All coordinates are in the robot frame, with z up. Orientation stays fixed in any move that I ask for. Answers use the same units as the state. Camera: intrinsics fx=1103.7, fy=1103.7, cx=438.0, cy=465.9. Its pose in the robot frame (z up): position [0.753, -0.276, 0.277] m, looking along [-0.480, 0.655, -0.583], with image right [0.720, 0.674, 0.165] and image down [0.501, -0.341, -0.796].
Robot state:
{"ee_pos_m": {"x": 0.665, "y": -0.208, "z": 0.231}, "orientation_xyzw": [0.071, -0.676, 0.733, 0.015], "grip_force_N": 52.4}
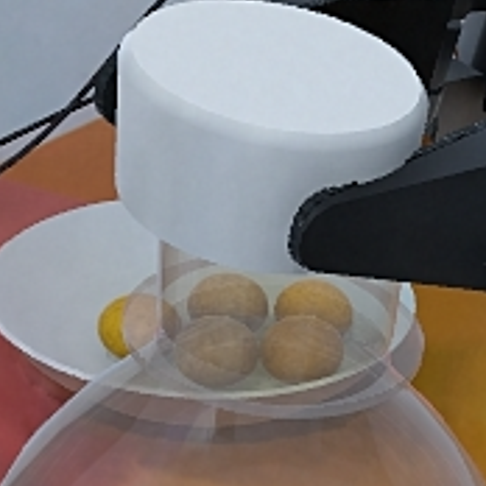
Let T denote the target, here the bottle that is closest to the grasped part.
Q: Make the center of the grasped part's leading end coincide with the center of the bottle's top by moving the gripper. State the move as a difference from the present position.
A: {"x": 0.001, "y": 0.003, "z": -0.016}
